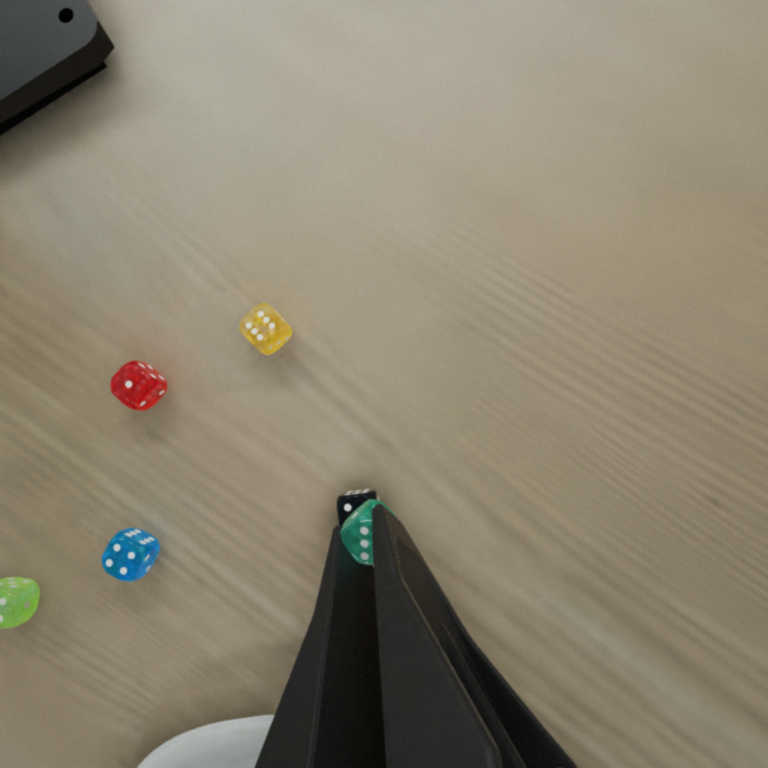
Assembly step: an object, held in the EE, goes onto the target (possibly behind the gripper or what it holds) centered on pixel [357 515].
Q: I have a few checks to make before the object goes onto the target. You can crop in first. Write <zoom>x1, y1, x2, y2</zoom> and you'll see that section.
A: <zoom>320, 440, 450, 570</zoom>
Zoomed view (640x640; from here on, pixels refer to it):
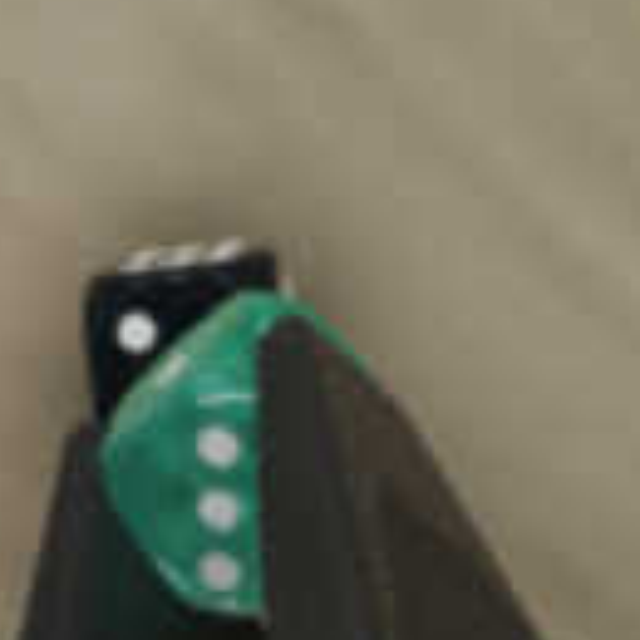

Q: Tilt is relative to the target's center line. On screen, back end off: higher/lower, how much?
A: Lower, 18°

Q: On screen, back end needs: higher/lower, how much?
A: Higher, 18°

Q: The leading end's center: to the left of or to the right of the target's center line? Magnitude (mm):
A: Right, 7 mm

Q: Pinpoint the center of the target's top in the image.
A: x=184, y=370

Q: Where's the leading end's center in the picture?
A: x=274, y=395

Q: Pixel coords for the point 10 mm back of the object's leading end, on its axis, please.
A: x=236, y=475

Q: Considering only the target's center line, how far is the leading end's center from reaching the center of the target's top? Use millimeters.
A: Hard to tell when looking along the axis: about 3 to 23 mm. A look from the side would help.

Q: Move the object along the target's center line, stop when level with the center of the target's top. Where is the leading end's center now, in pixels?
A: x=287, y=365

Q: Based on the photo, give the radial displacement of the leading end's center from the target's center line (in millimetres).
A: 7 mm
